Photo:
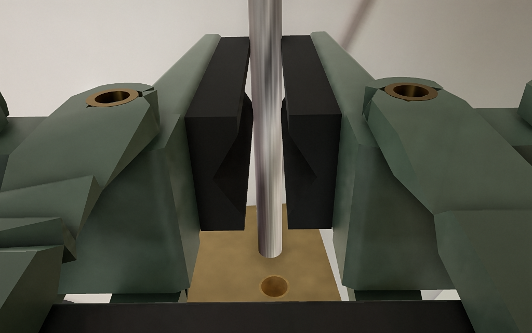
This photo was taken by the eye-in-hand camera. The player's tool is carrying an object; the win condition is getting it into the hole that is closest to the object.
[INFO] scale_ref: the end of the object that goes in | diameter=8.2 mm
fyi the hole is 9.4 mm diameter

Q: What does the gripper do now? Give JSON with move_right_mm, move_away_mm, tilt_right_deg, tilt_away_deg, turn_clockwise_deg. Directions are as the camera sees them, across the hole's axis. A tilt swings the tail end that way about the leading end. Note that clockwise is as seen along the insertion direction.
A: {"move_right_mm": 1.4, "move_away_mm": -3.6, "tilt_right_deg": 0, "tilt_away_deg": 1, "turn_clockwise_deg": 0}
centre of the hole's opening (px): (274, 286)
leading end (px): (270, 250)
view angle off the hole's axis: 42°
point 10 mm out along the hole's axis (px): (274, 265)
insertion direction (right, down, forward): [0.01, 0.86, 0.51]
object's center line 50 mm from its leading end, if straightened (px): (268, 114)
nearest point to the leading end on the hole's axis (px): (274, 257)
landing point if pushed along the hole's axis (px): (270, 278)
